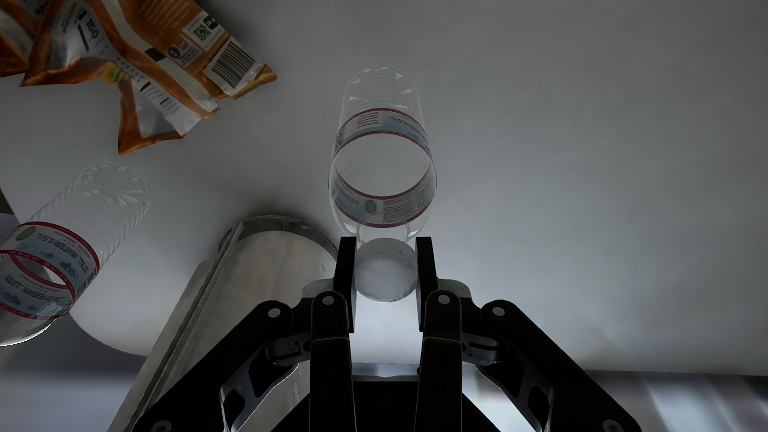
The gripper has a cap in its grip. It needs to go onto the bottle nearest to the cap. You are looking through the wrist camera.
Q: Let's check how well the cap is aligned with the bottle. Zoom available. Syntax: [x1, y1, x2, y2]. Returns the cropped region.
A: [310, 160, 430, 280]
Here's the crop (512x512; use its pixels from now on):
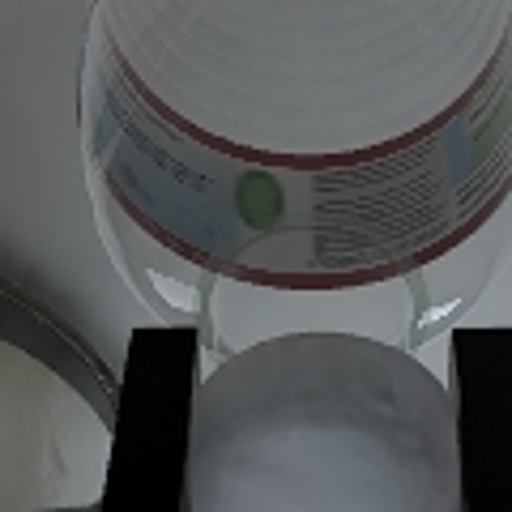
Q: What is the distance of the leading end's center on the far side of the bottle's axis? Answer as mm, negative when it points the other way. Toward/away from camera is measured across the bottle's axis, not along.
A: -7
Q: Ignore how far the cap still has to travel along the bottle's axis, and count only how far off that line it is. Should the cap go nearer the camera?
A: No
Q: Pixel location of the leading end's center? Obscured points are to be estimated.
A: (322, 438)
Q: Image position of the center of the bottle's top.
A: (310, 367)
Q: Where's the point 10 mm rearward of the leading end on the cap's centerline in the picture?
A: (321, 505)
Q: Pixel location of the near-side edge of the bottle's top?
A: (311, 286)
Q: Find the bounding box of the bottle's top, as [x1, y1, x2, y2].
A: [212, 286, 410, 442]
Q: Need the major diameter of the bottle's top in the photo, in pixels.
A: 198 px
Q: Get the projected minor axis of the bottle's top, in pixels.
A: 153 px
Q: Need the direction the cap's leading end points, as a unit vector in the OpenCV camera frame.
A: [0.01, -0.57, 0.82]
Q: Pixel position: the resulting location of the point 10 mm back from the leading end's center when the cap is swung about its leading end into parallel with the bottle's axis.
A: (321, 506)
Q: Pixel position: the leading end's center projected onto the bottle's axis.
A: (307, 488)
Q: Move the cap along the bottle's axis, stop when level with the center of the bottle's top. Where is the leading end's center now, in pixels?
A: (324, 318)
